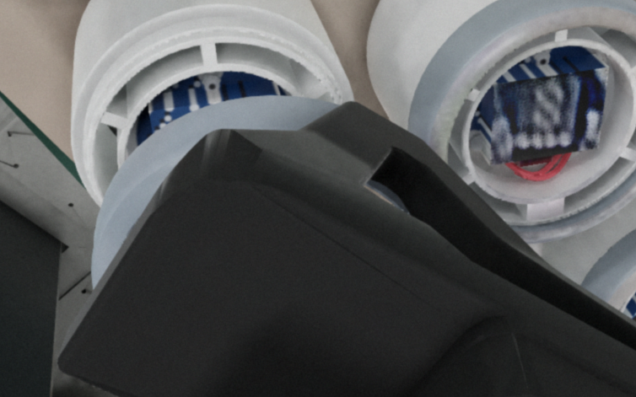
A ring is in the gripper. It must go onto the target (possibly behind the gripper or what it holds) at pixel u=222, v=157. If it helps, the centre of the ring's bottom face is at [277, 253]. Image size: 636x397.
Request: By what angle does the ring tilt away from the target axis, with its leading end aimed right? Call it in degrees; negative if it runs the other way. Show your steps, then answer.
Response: Leading end at [277, 253]
10 mm back along its center line: [276, 291]
If it were straight, that would be at [288, 291]
The difference has a component of 11.5 px left
At about 6.34 px/mm, that's 11.5 / 6.34 = 1.8 mm
Its rear end leans asin(1.8 / 10) = 10° that way, so its leading end points right
So: 10
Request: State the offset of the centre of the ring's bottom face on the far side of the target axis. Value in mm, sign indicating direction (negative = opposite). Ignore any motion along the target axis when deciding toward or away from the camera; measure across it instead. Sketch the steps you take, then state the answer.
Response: Leading end at [277, 253], target at [222, 157]
Gap along the axis ≈ 30.9 mm
Pushed straight on, it lands at [251, 157]
Its miss has a component of 6.5 px away from the camera
Scale that way ≈ 4.29 px/mm
Offset = 6.5 / 4.29 = 1.5 mm
So: 1.5
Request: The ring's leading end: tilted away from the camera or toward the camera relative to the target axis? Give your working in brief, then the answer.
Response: If it were straight, the ring would be seen about 39° from end-on
It's seen about 37° from end-on
Its rear end leans 39 - 37 = 2° toward the camera, so its leading end points away from the camera
So: away
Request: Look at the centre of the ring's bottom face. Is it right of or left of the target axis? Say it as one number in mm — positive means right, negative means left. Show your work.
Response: Leading end at [277, 253], target at [222, 157]
Gap along the axis ≈ 30.9 mm
Pushed straight on, it lands at [251, 157]
Its miss has a component of 28.6 px right
Scale that way ≈ 5.11 px/mm
Offset = 28.6 / 5.11 = 5.6 mm
So: 5.6
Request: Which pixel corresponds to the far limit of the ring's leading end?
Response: [305, 381]
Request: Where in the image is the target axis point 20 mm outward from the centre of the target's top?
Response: [235, 216]
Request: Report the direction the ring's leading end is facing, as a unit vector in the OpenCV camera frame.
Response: [-0.02, -0.50, 0.86]
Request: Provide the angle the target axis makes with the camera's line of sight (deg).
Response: 32°
